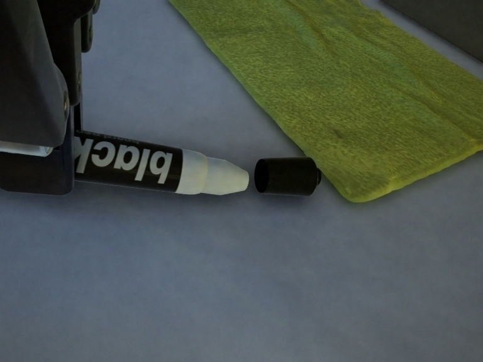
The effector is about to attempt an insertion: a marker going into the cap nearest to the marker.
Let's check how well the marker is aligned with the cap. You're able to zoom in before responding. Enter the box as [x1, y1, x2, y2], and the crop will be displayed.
[120, 80, 330, 290]
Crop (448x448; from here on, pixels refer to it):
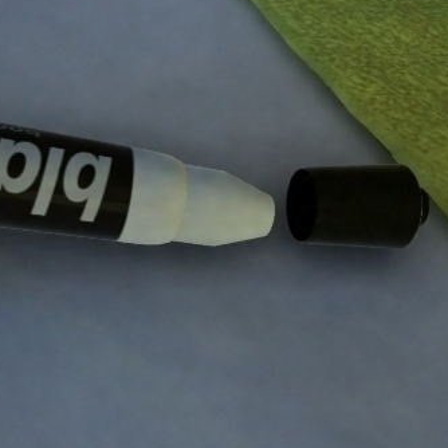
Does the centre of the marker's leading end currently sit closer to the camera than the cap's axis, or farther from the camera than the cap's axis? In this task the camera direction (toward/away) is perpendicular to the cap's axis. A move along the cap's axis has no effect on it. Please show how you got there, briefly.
Leading end at (266, 215), cap at (302, 205)
Gap along the axis ≈ 8.6 mm
Pushed straight in, it lands at (306, 216)
Its miss has a component of 4.1 px closer to the camera
Scale that way ≈ 2.15 px/mm
Offset = 4.1 / 2.15 = 1.9 mm
Answer: Closer
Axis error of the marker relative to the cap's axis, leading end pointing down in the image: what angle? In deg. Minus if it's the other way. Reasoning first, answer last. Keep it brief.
Leading end at (266, 215)
30 mm back along its center line: (113, 192)
If it were straight, that would be at (111, 214)
The difference has a component of 22.3 px up in the image
At about 5.57 px/mm, that's 22.3 / 5.57 = 4.0 mm
Its back end leans asin(4.0 / 30) = 8° that way, so its leading end points down in the image
Answer: 8
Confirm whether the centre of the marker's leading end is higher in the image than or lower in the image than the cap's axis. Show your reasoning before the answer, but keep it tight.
Leading end at (266, 215), cap at (302, 205)
Gap along the axis ≈ 8.6 mm
Pushed straight in, it lands at (306, 216)
Its miss has a component of 11.1 px down in the image
Scale that way ≈ 4.98 px/mm
Offset = 11.1 / 4.98 = 2.2 mm
Answer: Lower
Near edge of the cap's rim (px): (318, 204)
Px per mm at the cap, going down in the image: 5.0
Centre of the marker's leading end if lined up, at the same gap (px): (262, 204)
